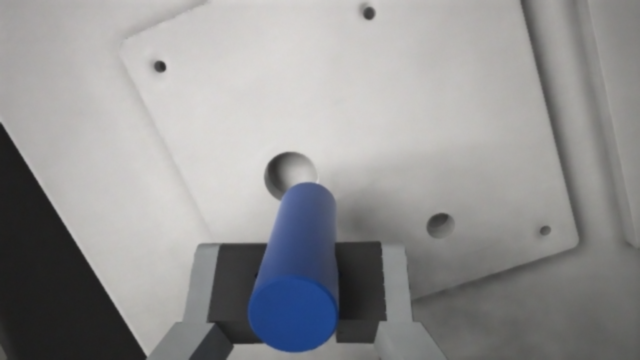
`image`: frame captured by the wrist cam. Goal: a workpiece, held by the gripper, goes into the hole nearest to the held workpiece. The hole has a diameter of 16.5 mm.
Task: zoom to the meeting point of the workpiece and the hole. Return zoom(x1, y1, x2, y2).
zoom(170, 70, 430, 330)
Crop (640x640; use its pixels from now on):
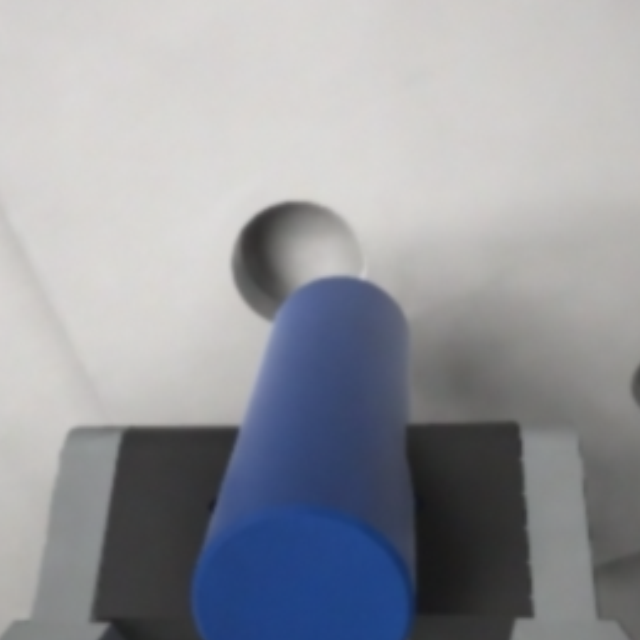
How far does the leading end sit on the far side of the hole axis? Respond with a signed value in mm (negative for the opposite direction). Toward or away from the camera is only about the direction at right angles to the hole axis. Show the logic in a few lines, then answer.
Leading end at (341, 341), hole at (299, 266)
Gap along the axis ≈ 16.9 mm
Pushed straight in, it lands at (348, 290)
Its miss has a component of 13.6 px away from the camera
Scale that way ≈ 7.53 px/mm
Offset = 13.6 / 7.53 = 1.8 mm
=> 1.8
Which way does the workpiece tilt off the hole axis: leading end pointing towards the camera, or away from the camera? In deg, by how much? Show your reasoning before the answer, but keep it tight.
If it were straight, the workpiece would be seen about 22° from end-on
It's seen about 22° from end-on
Its rear end leans 22 - 22 = 0°
=> 0°
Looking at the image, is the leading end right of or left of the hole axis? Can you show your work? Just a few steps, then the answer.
Leading end at (341, 341), hole at (299, 266)
Gap along the axis ≈ 16.9 mm
Pushed straight in, it lands at (348, 290)
Its miss has a component of 52.9 px right
Scale that way ≈ 7.97 px/mm
Offset = 52.9 / 7.97 = 6.6 mm
=> Right
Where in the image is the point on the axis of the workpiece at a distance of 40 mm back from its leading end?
(312, 536)
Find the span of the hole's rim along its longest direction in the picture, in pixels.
133 px
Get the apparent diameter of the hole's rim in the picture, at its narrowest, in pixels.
125 px
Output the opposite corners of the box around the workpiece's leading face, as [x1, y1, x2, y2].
[271, 274, 410, 404]
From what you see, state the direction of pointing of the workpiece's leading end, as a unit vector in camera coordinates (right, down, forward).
[0.03, -0.31, 0.95]
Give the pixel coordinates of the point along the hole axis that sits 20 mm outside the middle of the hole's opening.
(282, 324)
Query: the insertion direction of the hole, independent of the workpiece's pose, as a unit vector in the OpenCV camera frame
[0.03, -0.31, 0.95]
